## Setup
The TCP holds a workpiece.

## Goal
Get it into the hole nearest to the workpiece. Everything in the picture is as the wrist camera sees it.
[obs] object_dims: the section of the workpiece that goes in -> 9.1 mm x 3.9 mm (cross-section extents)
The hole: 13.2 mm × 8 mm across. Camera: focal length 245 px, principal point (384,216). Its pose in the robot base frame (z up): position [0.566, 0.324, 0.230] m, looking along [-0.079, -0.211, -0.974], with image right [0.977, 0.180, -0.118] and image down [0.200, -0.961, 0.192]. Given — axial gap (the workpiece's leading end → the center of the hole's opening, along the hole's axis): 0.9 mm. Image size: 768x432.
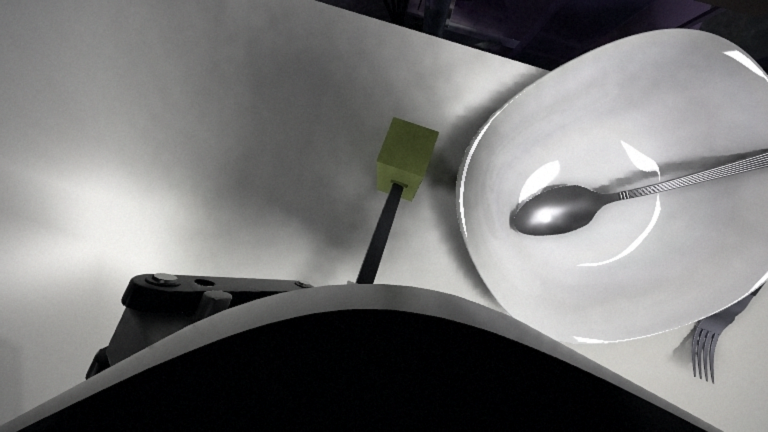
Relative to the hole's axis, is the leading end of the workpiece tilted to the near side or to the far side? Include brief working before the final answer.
If it were straight, the workpiece would be seen about 70° from end-on
It's seen about 64° from end-on
Its tail end leans 70 - 64 = 6° to the near side, so its leading end points to the far side
So: Far side

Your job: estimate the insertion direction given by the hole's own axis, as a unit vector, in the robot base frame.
[0.12, 0.90, -0.42]

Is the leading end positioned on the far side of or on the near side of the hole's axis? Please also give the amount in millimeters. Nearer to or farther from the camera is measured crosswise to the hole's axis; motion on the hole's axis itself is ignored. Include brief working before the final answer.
Leading end at (398,184), hole at (399,183)
Gap along the axis ≈ 0.9 mm
Pushed straight in, it lands at (399,183)
Its miss has a component of 0.0 px to the far side
Scale that way ≈ 0.49 px/mm
Offset = 0.0 / 0.49 = 0.0 mm
So: 0.0 mm

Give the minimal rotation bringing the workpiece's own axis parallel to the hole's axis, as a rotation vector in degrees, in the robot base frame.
[5, -1, 0]
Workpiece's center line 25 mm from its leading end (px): (387,215)
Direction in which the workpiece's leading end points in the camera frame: [0.32, -0.90, 0.30]
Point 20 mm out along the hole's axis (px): (390,208)
